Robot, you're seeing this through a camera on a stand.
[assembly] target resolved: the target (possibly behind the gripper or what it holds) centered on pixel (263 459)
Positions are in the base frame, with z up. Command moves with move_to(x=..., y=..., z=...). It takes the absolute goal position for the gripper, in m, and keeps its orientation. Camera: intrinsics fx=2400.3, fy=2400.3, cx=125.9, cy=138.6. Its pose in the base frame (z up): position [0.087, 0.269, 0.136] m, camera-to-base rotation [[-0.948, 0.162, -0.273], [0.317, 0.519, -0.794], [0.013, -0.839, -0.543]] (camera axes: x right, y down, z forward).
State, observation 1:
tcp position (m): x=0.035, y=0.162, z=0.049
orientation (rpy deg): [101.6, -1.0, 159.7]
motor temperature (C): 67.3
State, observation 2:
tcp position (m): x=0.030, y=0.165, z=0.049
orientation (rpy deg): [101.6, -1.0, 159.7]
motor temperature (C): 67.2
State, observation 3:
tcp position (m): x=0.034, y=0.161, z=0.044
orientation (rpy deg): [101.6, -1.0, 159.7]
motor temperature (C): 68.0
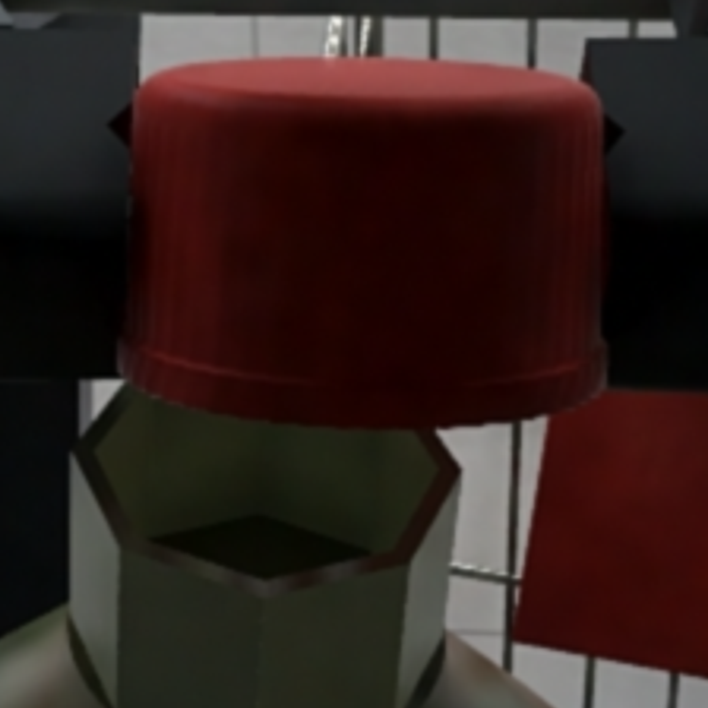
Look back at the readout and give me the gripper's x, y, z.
x=0.034, y=0.161, z=0.044

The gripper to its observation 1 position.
move_to(x=0.035, y=0.162, z=0.049)

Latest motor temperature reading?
68.0 C

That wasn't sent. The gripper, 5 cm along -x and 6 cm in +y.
move_to(x=-0.016, y=0.221, z=0.044)
